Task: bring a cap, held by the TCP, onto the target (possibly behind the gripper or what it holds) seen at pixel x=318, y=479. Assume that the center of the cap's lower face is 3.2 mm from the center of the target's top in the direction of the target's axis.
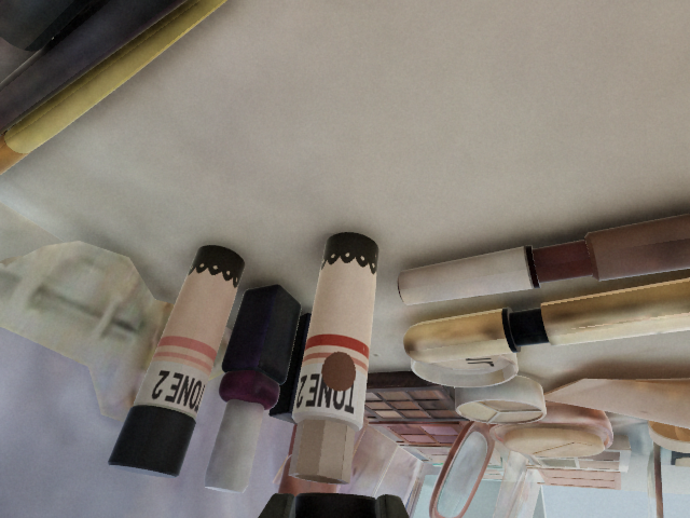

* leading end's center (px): (336, 496)
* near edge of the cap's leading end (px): (338, 493)
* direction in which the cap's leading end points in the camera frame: [0.04, -0.83, 0.56]
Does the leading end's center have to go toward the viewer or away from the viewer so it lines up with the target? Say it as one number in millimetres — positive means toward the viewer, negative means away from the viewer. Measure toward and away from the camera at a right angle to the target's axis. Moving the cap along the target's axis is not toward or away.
-1.9
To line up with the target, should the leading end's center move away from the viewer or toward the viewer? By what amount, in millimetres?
1.9 mm away
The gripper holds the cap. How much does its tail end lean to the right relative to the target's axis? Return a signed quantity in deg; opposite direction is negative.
5
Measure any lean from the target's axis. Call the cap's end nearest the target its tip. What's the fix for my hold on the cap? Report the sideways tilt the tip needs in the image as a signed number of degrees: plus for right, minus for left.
5°
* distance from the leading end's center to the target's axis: 5.2 mm
